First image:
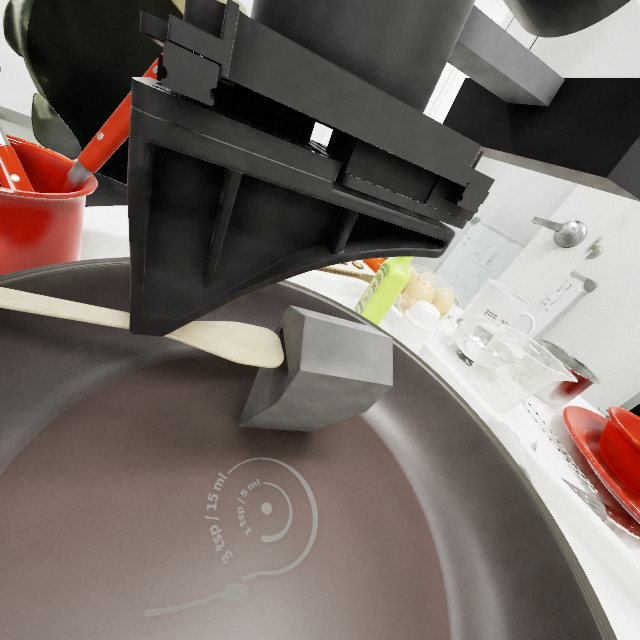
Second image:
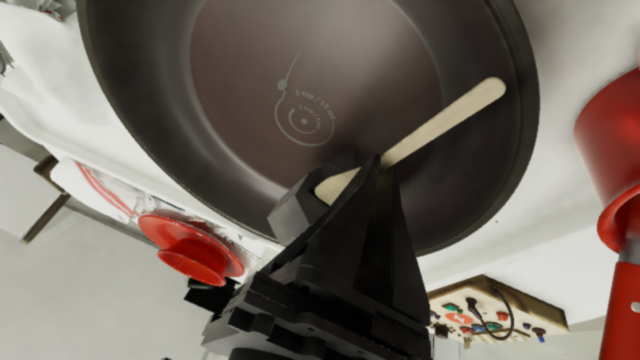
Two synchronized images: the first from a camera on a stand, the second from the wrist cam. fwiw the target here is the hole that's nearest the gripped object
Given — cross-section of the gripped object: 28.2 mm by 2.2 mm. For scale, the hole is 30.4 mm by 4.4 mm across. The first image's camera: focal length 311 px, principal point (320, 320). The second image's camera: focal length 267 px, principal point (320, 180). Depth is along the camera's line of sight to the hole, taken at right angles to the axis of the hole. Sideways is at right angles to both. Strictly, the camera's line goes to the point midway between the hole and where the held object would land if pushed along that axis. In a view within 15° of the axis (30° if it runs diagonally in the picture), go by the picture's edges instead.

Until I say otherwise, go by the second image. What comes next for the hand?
Twist the gripped object 7° clockwise, as seen from its rear end. Then push it straight in.
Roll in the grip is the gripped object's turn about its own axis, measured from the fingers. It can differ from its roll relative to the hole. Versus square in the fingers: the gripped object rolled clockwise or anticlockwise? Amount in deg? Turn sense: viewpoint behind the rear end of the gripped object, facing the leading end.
Clockwise, 1°
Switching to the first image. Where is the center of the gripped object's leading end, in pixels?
(281, 349)
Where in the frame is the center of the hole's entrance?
(283, 350)
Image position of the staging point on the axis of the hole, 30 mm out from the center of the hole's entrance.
(223, 339)
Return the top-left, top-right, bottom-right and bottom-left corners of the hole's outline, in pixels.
(282, 326), (288, 372), (285, 378), (279, 332)
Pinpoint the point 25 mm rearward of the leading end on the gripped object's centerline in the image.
(231, 340)
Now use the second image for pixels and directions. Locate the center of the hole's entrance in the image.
(324, 201)
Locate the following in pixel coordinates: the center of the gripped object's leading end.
(325, 201)
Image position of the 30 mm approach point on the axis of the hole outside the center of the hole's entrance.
(348, 185)
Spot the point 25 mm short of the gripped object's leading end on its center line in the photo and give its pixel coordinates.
(345, 188)
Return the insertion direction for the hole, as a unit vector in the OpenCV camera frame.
[-0.52, 0.42, 0.74]
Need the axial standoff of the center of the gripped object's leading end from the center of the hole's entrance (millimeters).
1 mm
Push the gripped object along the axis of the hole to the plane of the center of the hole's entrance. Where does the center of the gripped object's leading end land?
(325, 202)
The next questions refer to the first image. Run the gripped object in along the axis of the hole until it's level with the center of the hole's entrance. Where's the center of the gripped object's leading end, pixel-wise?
(283, 349)
